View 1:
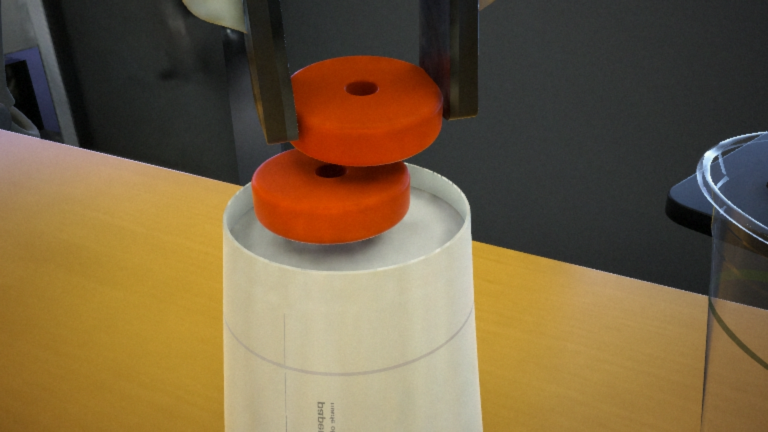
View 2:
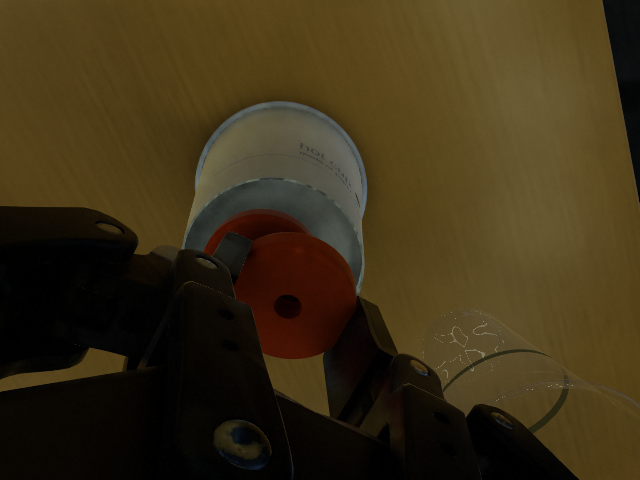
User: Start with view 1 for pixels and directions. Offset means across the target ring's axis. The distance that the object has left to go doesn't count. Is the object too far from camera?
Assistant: Yes
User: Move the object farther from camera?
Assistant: No
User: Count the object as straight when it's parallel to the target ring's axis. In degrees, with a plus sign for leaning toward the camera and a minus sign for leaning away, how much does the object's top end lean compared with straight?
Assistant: +9.8°
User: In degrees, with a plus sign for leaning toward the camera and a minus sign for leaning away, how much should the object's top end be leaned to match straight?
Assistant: -9.8°
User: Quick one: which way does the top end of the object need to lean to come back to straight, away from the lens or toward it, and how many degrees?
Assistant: Away from the lens, 9.8°
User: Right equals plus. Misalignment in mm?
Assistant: 8 mm
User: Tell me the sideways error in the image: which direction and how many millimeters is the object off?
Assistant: Right, 8 mm
